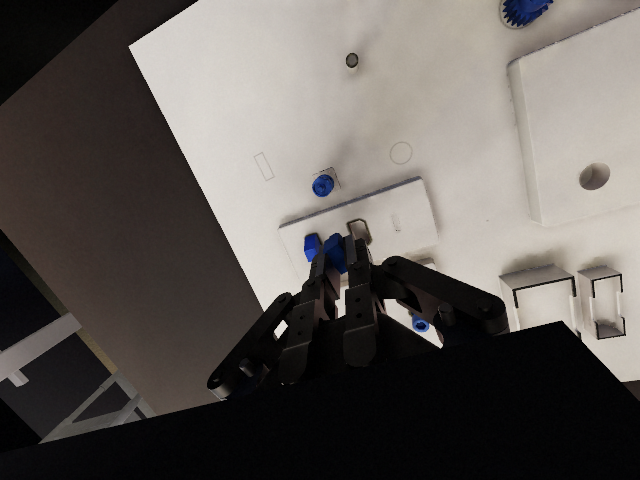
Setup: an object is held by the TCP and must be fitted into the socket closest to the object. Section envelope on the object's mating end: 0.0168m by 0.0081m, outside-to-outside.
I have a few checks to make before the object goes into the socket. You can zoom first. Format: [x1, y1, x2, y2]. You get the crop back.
[280, 190, 380, 290]
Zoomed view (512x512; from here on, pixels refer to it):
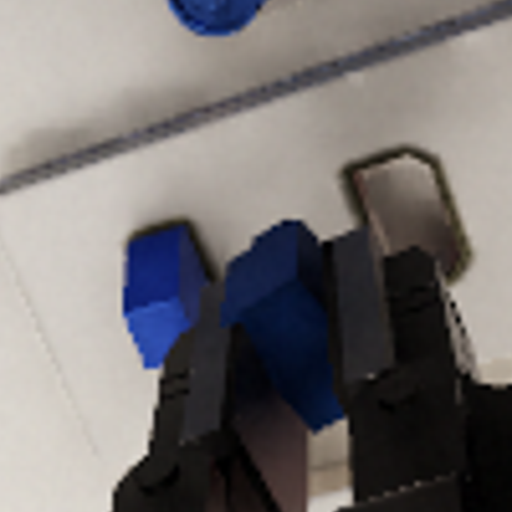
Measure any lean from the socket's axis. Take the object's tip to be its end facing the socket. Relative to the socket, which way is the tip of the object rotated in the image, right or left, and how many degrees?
Left, 5 degrees
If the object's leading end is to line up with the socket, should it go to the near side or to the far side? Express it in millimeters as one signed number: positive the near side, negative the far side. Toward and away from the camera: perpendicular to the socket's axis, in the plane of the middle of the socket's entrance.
5
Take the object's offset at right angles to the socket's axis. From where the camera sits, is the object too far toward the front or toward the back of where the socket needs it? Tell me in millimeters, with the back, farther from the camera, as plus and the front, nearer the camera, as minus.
+5 mm
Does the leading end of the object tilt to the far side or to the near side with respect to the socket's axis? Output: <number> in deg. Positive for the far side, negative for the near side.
-6
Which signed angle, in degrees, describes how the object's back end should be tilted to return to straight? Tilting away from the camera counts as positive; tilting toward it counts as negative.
-6°
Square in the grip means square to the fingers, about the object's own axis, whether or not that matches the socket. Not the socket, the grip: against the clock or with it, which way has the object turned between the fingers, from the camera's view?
against
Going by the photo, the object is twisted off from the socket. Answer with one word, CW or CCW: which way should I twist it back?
CW
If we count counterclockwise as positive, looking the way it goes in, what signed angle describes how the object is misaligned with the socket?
16°
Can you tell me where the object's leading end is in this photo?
(307, 266)
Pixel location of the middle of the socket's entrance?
(408, 221)
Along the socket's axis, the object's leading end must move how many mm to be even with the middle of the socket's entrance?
11 mm
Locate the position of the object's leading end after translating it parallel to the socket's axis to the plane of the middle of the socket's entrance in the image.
(313, 240)
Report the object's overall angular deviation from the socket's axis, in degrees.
8
